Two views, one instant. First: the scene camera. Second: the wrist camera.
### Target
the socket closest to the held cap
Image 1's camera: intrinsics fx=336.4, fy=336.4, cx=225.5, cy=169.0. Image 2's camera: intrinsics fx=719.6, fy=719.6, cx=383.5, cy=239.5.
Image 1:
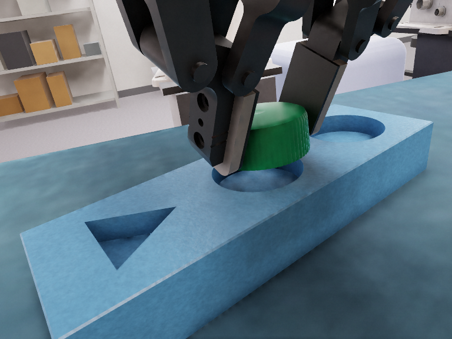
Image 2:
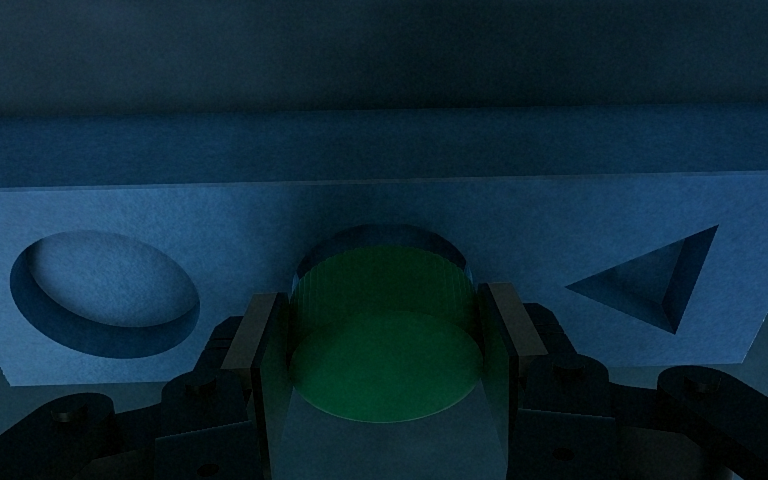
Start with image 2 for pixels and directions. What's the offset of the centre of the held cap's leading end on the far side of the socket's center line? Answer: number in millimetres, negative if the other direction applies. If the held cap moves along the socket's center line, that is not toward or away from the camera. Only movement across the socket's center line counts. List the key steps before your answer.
Image 2: leading end at (383,310), socket at (382,292)
Image 1: leading end at (261,151), socket at (256,168)
Let g be the gap along the axis, d the offset away from image 2's camera, and s the offset to the right in image 2
s ≈ 0.0 mm
In image 2 it looks 4.0 mm out along the axis: 0.71 g + 0.71 d = 4.0
In image 1 it looks 2.8 mm across the axis (right is positive): -0.66 d - 0.75 s = 2.8
Solving: g = 9.9 mm, d = -4.2 mm
Answer: -4.2
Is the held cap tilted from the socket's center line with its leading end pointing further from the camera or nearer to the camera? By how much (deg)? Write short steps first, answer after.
Leading end at (383,310)
10 mm back along its center line: (385,346)
If it were straight, that would be at (385,344)
The difference has a component of 2.3 px further from the camera
At about 3.1 px/mm, that's 2.3 / 3.1 = 0.7 mm
Its tail end leans asin(0.7 / 10) = 4° that way, so its leading end points nearer to the camera
Answer: nearer, 4°
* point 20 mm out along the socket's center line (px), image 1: (253,128)
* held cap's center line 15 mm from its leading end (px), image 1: (257,118)
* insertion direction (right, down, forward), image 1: [0.12, 0.89, 0.45]
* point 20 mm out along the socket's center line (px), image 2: (386,357)
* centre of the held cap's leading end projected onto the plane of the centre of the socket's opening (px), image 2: (382,279)
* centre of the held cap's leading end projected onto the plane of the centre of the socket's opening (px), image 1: (263,170)
